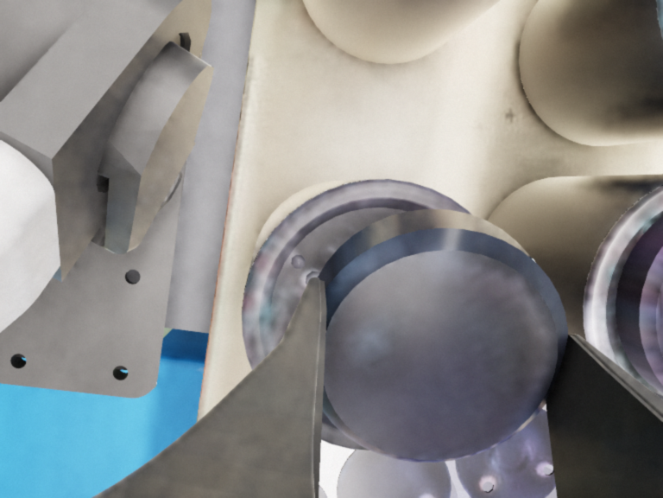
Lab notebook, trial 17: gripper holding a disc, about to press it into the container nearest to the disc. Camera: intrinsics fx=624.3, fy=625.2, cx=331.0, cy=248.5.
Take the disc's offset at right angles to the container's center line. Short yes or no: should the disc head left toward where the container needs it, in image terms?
Yes
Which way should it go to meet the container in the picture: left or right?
Left
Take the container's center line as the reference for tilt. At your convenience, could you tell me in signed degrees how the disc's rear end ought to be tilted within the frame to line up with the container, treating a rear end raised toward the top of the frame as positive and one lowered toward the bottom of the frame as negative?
+13.6°
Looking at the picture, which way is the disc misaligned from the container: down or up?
Up
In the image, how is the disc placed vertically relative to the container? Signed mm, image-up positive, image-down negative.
+1 mm
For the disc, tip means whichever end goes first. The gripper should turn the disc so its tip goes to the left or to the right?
So the tip goes to the left.
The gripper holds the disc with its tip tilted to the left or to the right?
The tip is tilted to the right.
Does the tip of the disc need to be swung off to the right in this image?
No.
